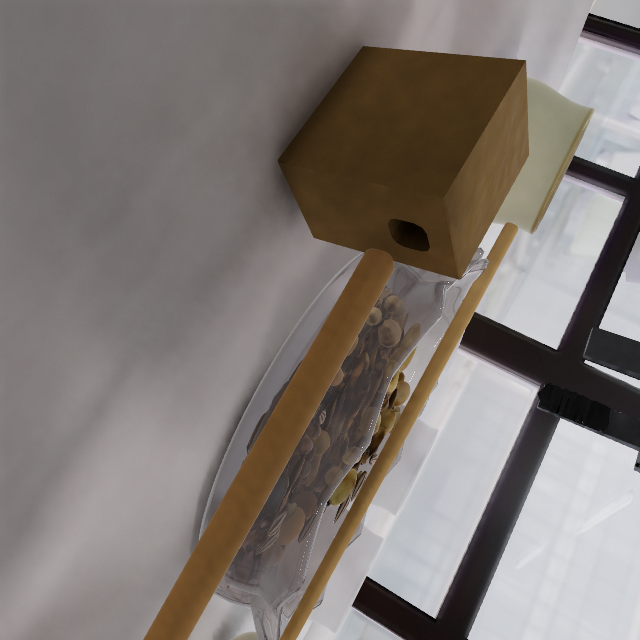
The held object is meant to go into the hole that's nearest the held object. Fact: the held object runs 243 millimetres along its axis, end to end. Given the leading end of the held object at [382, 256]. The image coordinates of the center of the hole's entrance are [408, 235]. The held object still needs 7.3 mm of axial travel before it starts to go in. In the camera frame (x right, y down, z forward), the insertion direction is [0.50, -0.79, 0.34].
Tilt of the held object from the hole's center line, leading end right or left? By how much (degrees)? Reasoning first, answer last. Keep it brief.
Leading end at [382, 256]
50 mm back along its center line: [274, 446]
If it were straight, that would be at [267, 441]
The difference has a component of 8.7 px right
At about 4.85 px/mm, that's 8.7 / 4.85 = 1.8 mm
Its tail end leans asin(1.8 / 50) = 2° that way, so its leading end points left
Answer: Left, 2°

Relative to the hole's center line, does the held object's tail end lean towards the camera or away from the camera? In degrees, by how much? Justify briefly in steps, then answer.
If it were straight, the held object would be seen about 62° from end-on
It's seen about 64° from end-on
Its tail end leans 64 - 62 = 2° away from the camera, so its leading end points towards the camera
Answer: Away, 2°

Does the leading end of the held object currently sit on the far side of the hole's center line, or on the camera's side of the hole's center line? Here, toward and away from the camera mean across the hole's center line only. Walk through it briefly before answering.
Leading end at [382, 256], hole at [408, 235]
Gap along the axis ≈ 7.3 mm
Pushed straight in, it lands at [396, 233]
Its miss has a component of 4.4 px away from the camera
Scale that way ≈ 2.21 px/mm
Offset = 4.4 / 2.21 = 2.0 mm
Answer: Far side
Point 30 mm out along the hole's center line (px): [345, 338]
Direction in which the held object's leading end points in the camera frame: [0.48, -0.82, 0.31]
